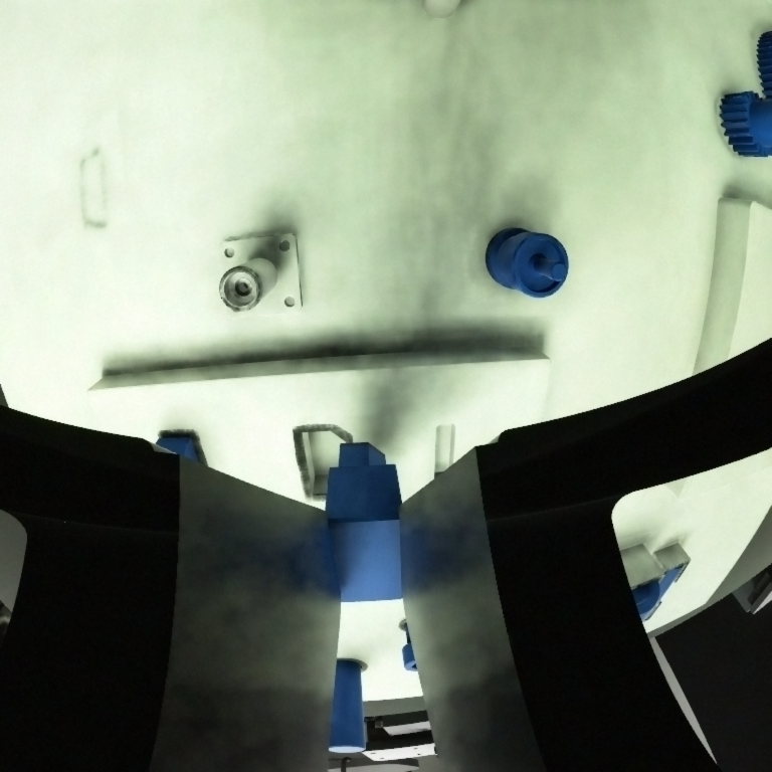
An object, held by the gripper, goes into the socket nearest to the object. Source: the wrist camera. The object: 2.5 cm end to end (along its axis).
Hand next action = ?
Swing the object's tail end 3 degrees away from the viewer, pivoting on its leading end. Shift the object 8.5 mm to the left and 4.2 mm away from the viewer. Then slide it straight in.
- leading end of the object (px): (364, 479)
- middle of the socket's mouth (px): (327, 464)
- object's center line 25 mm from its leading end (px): (367, 565)
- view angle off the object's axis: 35 degrees
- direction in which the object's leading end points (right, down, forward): [-0.07, -0.36, 0.93]
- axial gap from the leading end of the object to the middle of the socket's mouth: 10.6 mm
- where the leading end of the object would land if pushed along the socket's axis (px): (363, 451)
